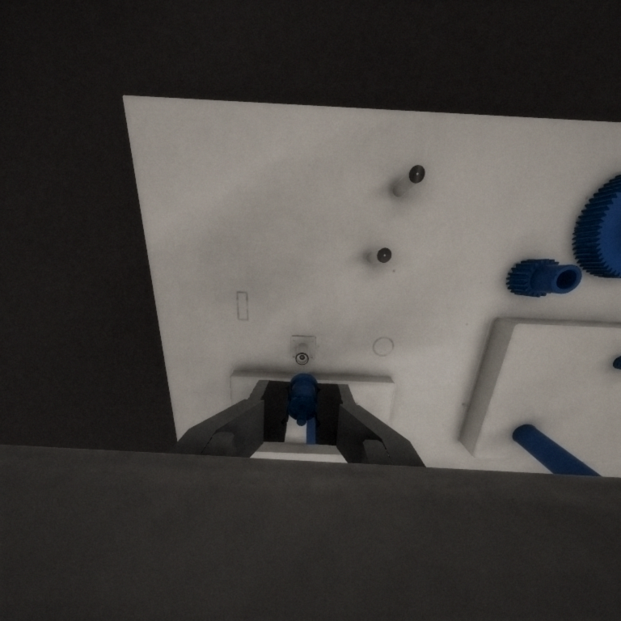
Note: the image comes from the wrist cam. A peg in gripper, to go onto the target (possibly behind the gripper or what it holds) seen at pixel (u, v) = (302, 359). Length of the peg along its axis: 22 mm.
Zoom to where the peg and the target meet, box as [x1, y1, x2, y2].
[250, 350, 360, 460]
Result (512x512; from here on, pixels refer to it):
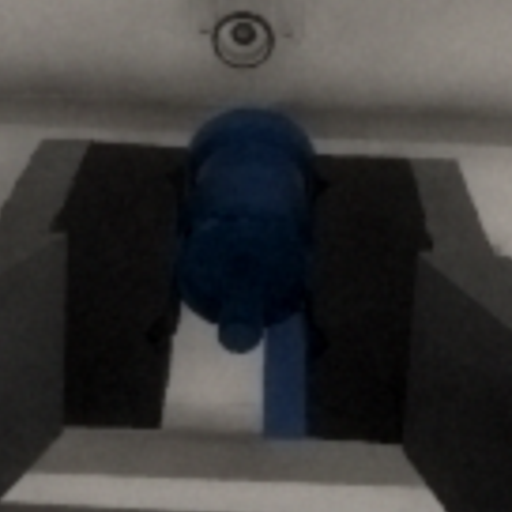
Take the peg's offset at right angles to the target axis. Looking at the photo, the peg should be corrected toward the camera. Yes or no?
Yes
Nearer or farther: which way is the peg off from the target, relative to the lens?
Farther
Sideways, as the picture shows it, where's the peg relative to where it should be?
Too far right
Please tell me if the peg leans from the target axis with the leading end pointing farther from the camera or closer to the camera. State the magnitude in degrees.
0 degrees
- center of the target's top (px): [242, 42]
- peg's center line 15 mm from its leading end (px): [243, 270]
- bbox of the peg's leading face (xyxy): [183, 105, 318, 223]
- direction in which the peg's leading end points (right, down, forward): [0.01, -0.23, 0.97]
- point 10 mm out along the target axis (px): [238, 82]
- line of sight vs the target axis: 29 degrees
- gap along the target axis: 23 mm
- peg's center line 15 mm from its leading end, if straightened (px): [245, 270]
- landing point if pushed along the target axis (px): [257, 57]
